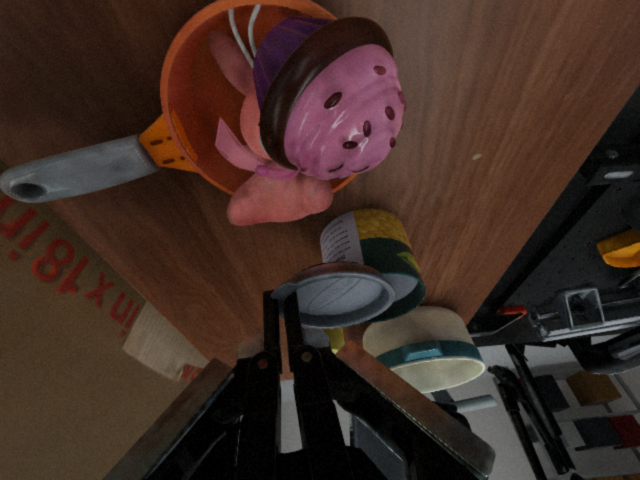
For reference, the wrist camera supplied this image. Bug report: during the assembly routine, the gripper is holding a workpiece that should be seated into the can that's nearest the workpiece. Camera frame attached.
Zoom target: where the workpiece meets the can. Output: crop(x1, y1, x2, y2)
crop(160, 90, 480, 410)
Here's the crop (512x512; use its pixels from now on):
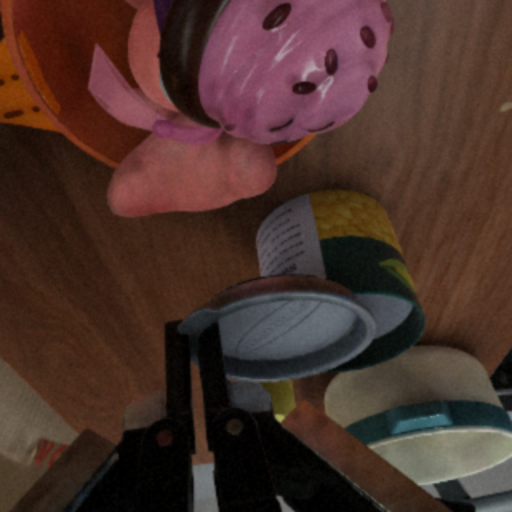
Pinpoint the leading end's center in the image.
(277, 321)
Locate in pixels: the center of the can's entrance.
(345, 337)
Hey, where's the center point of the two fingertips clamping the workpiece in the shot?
(193, 338)
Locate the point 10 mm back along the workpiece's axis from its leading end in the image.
(280, 346)
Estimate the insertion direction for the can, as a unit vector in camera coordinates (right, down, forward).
[-0.07, -0.75, 0.66]
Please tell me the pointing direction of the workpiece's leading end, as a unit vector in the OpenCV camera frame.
[-0.08, -0.76, 0.64]
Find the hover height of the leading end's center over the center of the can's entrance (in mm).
5
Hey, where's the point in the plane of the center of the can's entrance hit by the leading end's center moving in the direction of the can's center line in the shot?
(276, 309)
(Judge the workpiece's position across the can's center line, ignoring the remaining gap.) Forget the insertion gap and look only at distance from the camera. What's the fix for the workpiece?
Move it away from the camera.
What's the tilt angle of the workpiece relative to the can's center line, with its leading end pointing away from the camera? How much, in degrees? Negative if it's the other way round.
-1.6
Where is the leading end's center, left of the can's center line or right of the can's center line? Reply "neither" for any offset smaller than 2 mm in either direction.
Left
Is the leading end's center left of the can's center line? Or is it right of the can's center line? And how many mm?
24 mm left
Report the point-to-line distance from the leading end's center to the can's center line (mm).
38
